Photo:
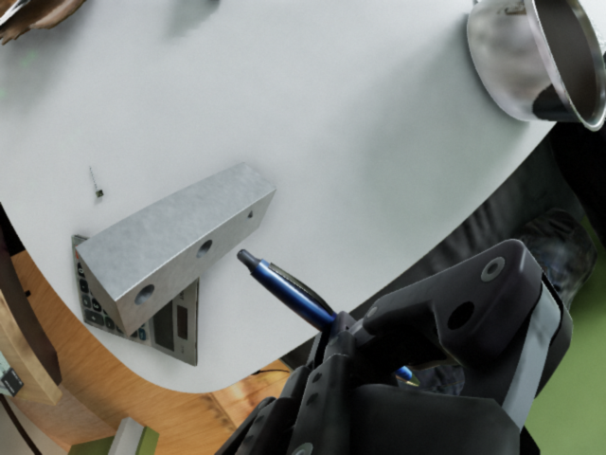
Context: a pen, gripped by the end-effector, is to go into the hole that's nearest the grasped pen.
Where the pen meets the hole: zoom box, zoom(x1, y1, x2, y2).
zoom(140, 190, 300, 350)
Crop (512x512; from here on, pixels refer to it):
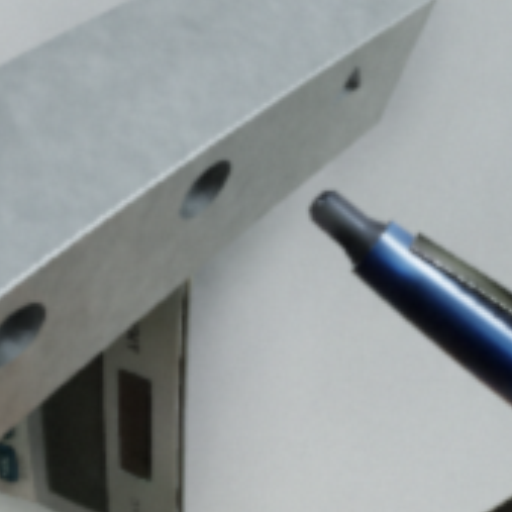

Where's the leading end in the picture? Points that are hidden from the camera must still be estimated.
(315, 198)

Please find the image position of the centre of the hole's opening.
(205, 189)

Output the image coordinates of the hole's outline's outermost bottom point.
(182, 218)

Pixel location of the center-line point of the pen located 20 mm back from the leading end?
(417, 282)

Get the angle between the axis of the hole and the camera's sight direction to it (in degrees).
70

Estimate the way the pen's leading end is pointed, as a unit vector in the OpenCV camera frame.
[-0.76, -0.64, -0.11]

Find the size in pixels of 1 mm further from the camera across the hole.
2.2

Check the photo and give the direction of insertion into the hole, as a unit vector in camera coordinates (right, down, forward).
[-0.80, -0.59, 0.11]

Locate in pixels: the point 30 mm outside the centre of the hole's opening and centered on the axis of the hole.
(349, 309)

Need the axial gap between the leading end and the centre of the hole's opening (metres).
0.0161

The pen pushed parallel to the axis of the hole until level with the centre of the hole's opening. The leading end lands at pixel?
(237, 134)

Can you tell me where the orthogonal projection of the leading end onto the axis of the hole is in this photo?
(280, 253)

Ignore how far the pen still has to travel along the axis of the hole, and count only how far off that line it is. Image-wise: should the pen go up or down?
Down

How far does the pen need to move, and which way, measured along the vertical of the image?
10.0 mm toward the bottom

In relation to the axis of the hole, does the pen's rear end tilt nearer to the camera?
no

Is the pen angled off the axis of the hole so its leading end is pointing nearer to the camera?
yes

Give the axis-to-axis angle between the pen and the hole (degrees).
13
